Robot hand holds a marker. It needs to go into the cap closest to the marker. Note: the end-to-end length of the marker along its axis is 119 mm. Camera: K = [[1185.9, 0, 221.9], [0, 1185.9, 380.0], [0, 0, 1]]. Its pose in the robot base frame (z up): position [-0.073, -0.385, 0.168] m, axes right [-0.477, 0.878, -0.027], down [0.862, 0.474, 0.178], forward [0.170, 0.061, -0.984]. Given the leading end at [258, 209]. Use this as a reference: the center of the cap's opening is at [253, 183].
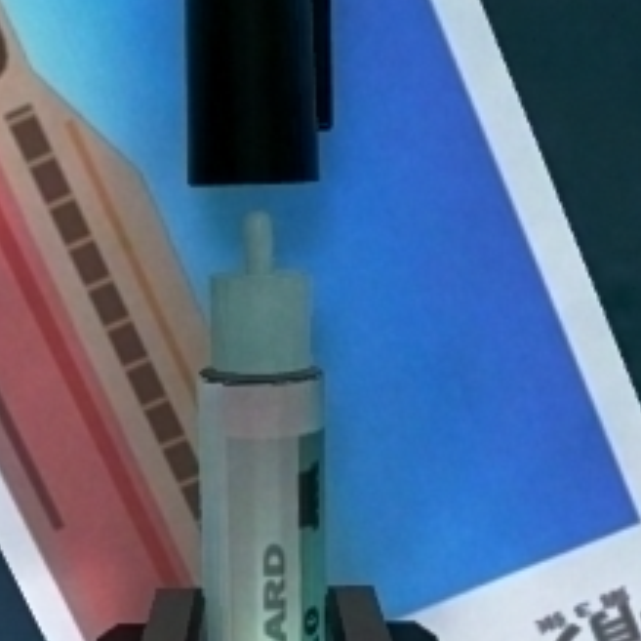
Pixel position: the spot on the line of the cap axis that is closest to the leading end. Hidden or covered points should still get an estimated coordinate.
[254, 209]
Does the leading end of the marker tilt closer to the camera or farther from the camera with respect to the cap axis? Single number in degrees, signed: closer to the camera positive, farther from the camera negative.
0
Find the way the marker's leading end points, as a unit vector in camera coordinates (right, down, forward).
[-0.02, -0.98, -0.18]
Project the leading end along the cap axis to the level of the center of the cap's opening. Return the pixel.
[257, 183]
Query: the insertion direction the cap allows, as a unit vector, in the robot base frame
[-0.86, -0.51, 0.00]
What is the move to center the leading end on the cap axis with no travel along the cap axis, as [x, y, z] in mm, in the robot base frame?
[0.2, -0.4, -1.8]
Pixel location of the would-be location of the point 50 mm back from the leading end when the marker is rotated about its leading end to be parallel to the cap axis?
[269, 600]
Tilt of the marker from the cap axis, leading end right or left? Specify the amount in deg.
right, 1°
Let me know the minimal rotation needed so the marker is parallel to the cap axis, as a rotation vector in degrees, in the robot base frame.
[0, 0, 1]
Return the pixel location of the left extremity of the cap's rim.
[196, 185]
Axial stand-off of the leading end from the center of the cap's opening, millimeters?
3.1 mm
